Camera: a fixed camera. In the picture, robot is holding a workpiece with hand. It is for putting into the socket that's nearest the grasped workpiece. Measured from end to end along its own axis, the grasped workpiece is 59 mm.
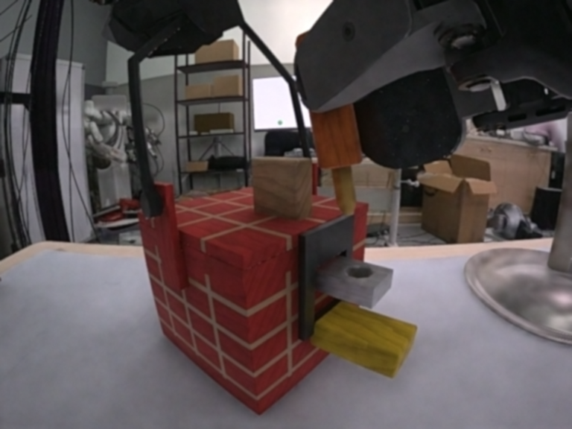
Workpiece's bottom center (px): (348, 214)
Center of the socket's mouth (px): (358, 271)
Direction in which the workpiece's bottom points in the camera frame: [0.17, 0.98, 0.14]
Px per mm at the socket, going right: 3.1
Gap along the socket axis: 0.017 m
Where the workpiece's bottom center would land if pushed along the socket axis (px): (345, 265)
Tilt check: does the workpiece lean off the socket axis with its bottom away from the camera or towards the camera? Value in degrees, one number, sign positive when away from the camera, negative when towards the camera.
-5
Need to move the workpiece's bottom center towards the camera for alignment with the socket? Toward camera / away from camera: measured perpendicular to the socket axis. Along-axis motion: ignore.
Yes
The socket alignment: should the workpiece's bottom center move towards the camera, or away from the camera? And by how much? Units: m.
Towards, 0.004 m
